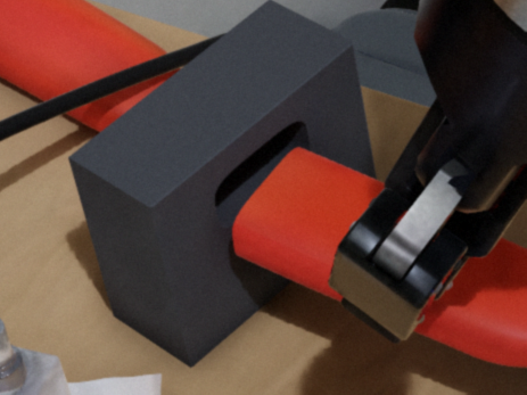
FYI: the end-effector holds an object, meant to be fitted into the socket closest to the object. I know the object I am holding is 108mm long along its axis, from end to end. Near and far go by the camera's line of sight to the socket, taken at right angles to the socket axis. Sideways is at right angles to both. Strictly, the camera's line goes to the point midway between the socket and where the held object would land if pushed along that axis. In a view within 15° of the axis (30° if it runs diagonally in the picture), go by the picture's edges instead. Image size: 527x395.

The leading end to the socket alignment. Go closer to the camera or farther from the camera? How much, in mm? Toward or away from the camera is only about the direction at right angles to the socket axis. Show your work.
Leading end at [267, 200], socket at [263, 174]
Gap along the axis ≈ 4.7 mm
Pushed straight in, it lands at [257, 194]
Its miss has a component of 4.9 px farther from the camera
Scale that way ≈ 1.82 px/mm
Offset = 4.9 / 1.82 = 2.7 mm
Answer: 2.7 mm closer

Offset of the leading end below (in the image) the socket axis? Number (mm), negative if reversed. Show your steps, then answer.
Leading end at [267, 200], socket at [263, 174]
Gap along the axis ≈ 4.7 mm
Pushed straight in, it lands at [257, 194]
Its miss has a component of 20.2 px down in the image
Scale that way ≈ 3.14 px/mm
Offset = 20.2 / 3.14 = 6.4 mm
Answer: 6.4

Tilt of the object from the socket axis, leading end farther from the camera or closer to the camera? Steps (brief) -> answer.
If it were straight, the object would be seen about 55° from end-on
It's seen about 64° from end-on
Its tail end leans 64 - 55 = 9° farther from the camera, so its leading end points closer to the camera
Answer: Closer

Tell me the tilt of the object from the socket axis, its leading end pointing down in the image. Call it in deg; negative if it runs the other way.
6

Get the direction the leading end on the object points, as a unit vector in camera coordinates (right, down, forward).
[-0.79, -0.33, 0.51]
